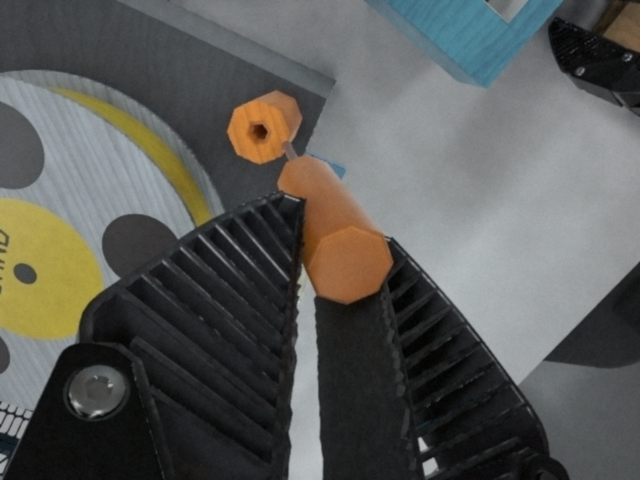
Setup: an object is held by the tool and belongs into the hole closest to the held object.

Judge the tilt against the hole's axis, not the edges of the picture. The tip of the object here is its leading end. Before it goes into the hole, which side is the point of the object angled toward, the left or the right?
It's angled toward the left.

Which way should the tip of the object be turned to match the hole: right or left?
Right
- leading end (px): (286, 145)
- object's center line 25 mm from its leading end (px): (294, 161)

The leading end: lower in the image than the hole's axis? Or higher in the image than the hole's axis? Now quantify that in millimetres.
lower, 4 mm

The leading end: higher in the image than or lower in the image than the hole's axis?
lower
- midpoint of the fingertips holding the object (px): (310, 259)
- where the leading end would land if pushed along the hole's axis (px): (287, 143)

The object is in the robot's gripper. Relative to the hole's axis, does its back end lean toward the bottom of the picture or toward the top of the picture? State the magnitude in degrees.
down, 1°

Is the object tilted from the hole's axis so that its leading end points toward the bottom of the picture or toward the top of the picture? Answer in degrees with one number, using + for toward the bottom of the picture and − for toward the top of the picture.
-1
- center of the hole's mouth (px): (258, 132)
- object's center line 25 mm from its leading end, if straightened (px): (275, 160)

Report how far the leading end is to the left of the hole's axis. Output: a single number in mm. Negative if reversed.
-11

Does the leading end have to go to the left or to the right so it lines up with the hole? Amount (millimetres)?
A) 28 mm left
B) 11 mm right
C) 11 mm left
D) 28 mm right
C
